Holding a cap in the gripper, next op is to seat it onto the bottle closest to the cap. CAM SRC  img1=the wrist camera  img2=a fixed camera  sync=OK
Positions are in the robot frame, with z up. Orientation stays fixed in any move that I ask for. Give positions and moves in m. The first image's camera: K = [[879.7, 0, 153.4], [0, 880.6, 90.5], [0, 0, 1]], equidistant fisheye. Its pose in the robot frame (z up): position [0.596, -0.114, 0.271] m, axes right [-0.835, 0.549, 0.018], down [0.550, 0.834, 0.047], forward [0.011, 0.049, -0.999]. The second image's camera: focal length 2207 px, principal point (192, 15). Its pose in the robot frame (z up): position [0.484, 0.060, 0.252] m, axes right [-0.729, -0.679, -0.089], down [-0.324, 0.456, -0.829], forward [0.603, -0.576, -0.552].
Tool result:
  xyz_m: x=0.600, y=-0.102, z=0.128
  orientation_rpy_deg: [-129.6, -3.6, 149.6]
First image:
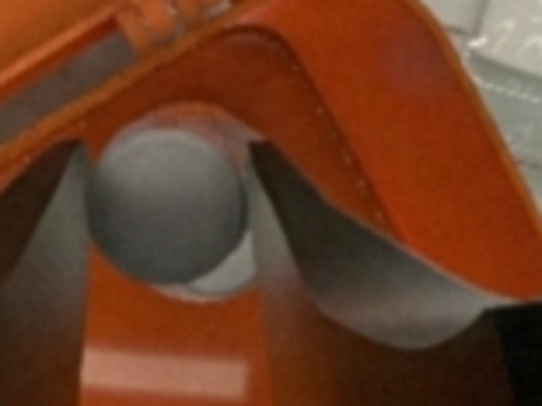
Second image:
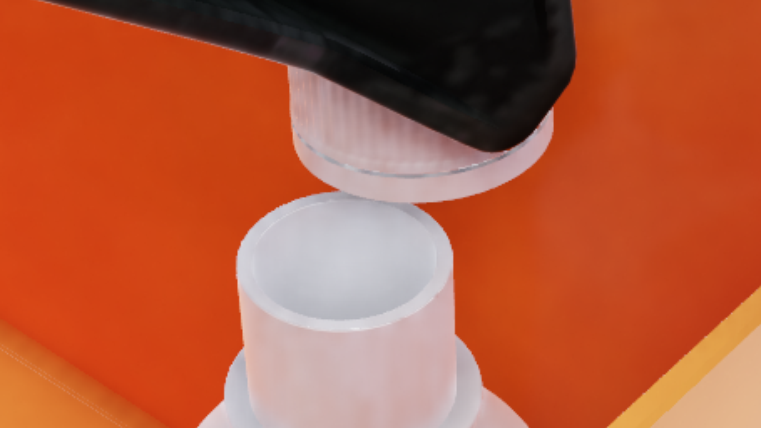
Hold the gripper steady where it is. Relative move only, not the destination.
x=0.000, y=0.000, z=0.000
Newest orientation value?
[-129.6, -3.6, 149.6]
